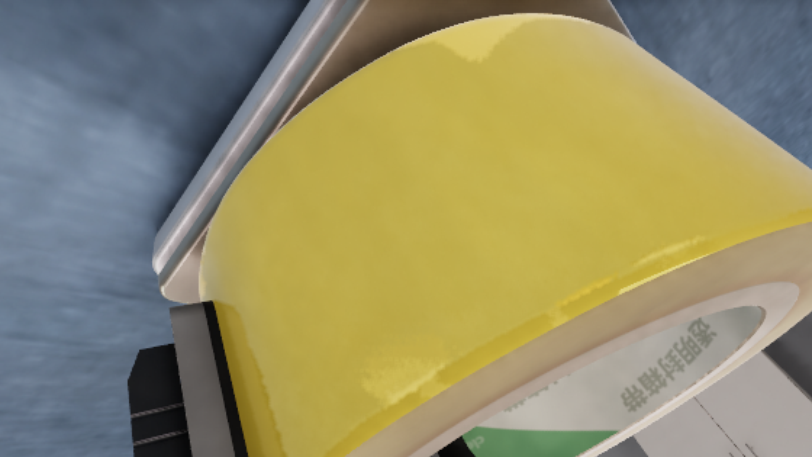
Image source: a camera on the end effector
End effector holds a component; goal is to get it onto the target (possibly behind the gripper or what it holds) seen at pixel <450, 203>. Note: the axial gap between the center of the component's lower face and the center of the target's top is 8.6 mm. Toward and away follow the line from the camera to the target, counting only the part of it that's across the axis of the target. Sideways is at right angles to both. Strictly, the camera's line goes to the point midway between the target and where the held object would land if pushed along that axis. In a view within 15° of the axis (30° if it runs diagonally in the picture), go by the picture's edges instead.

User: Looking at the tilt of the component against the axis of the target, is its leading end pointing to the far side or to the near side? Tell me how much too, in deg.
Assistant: 2.8° to the near side
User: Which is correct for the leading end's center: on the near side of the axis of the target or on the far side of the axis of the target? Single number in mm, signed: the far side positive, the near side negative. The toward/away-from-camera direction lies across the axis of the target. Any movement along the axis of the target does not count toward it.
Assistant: 1.1
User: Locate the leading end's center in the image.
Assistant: [442, 246]
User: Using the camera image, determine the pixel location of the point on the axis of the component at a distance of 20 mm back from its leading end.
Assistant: [484, 315]
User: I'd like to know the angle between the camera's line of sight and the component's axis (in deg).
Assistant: 57.8
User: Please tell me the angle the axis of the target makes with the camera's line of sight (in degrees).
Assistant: 51.3
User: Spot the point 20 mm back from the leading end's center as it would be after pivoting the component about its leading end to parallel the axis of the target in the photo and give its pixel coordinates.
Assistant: [484, 312]
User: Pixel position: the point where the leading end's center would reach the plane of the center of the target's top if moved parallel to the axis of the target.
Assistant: [426, 222]
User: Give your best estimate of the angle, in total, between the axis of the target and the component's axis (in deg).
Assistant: 2.9
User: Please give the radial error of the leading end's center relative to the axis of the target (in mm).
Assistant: 7.4
